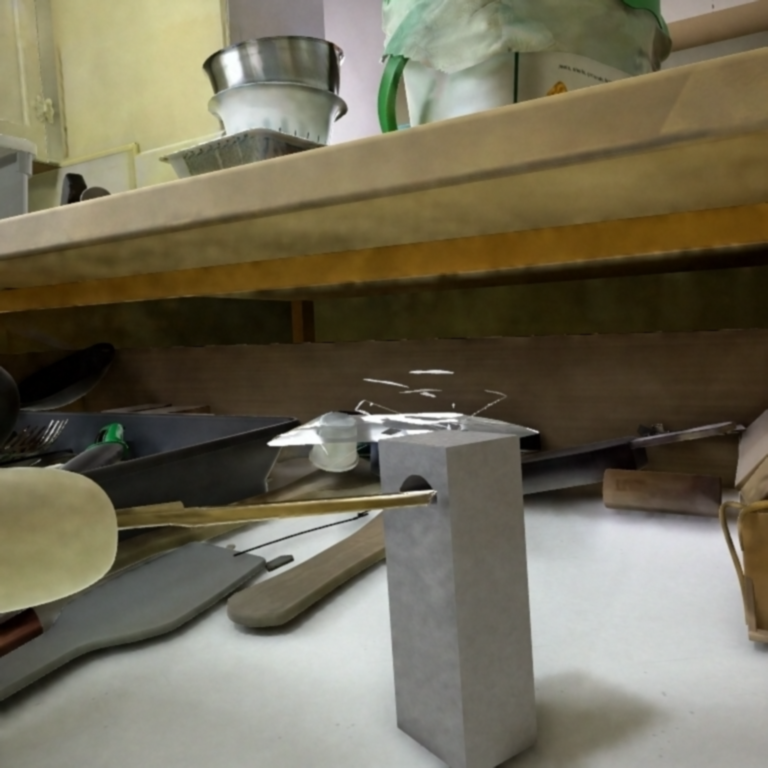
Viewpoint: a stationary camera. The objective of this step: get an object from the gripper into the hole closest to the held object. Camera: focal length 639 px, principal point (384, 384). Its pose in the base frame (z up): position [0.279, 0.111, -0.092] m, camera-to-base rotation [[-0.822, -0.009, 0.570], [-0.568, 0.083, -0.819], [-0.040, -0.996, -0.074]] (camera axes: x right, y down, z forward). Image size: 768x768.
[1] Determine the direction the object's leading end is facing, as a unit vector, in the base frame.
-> [-0.30, -0.95, -0.08]
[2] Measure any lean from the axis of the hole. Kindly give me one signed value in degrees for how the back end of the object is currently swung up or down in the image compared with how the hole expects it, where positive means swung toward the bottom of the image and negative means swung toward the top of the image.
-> -3°
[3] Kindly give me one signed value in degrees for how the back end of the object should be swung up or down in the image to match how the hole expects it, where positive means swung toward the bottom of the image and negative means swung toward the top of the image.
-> +3°
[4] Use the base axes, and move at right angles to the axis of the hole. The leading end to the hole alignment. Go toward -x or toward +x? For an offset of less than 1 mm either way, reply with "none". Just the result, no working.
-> +x
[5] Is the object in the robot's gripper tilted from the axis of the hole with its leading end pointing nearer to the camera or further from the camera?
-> Further
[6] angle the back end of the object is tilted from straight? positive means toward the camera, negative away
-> +5°
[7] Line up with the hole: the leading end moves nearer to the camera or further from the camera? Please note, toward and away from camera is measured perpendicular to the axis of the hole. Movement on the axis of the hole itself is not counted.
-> Further
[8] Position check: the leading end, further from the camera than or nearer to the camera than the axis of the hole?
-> Nearer
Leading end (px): (435, 491)
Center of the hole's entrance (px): (417, 490)
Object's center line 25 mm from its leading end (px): (343, 504)
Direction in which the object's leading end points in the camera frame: [0.79, 0.00, 0.62]
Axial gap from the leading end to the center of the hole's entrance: 1.1 mm
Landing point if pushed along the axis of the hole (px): (439, 490)
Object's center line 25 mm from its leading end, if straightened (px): (339, 512)
